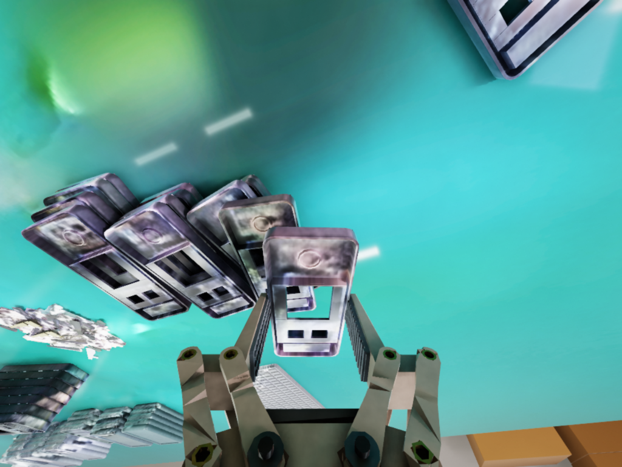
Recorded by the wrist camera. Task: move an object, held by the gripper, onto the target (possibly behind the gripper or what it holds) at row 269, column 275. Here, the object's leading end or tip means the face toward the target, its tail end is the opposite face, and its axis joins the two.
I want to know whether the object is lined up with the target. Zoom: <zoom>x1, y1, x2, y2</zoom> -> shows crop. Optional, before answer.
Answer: <zoom>170, 170, 410, 410</zoom>
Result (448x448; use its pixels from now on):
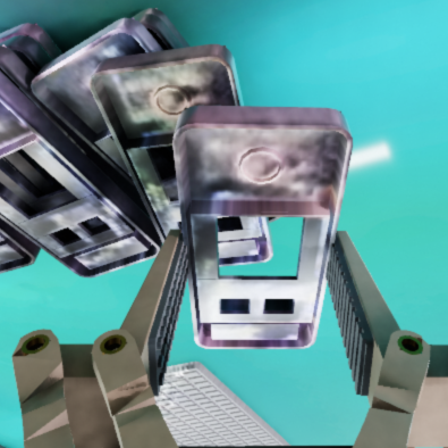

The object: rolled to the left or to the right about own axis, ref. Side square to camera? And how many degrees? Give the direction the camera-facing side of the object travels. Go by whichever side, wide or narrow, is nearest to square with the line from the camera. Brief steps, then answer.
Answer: Across its leading end, its midline runs from (190, 236) to (325, 238)
Square to the camera, that would run from (190, 238) to (325, 236)
So it's rolled about 2° to the right
Answer: 2 degrees right

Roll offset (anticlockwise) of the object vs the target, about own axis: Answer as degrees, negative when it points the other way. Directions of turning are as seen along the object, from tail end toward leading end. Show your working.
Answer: Across its leading end, its midline runs from (190, 236) to (325, 238)
Matched to the target, that would run from (192, 244) to (326, 229)
So it's rolled about 10° clockwise
Answer: -10

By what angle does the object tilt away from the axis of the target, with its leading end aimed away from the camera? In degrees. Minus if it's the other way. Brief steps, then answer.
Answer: If it were straight, the object would be seen about 53° from end-on
It's seen about 50° from end-on
Its tail end leans 53 - 50 = 3° nearer to the camera, so its leading end points further from the camera
Answer: 3
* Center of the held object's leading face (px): (258, 237)
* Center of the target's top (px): (196, 186)
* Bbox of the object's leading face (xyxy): [177, 102, 348, 324]
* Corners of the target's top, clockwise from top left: (80, 73), (229, 53), (275, 262), (175, 272)
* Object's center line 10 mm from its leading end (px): (258, 258)
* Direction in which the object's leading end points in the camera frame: [-0.02, -0.57, 0.82]
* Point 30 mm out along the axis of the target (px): (187, 240)
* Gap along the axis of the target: 28.6 mm
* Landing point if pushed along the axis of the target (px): (258, 186)
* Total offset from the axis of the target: 28.6 mm
